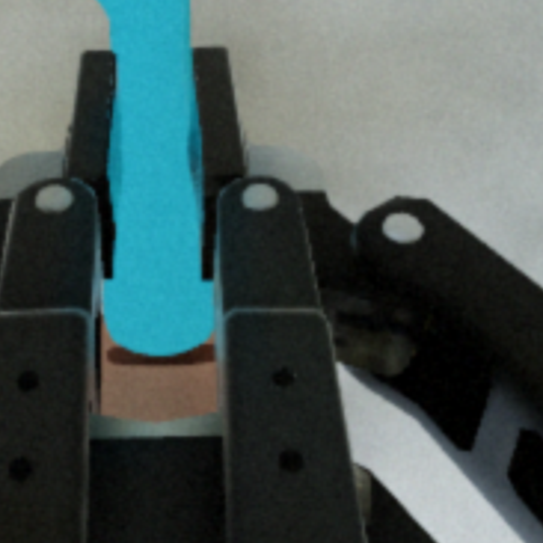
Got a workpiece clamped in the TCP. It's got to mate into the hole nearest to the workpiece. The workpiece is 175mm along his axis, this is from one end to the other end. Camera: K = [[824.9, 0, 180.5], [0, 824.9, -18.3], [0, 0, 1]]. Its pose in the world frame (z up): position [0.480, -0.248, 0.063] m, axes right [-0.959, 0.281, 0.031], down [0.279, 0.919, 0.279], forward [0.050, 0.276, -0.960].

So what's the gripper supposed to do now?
Tilt the workpiece's rear end 14° away from the camera, pivoting on its leading end. Move the workpiece 3.1 mm away from the camera. Then guide it straight in.
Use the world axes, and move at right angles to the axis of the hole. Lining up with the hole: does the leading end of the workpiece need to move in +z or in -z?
-z
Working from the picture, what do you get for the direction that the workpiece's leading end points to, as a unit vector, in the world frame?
[0.25, 0.94, -0.24]
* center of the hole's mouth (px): (164,355)
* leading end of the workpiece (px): (161,348)
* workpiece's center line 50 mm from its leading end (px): (155,190)
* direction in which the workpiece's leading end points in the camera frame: [0.01, 0.87, 0.50]
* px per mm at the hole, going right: 4.2
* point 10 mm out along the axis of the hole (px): (163,320)
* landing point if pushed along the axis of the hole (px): (162,364)
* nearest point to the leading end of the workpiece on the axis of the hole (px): (163,338)
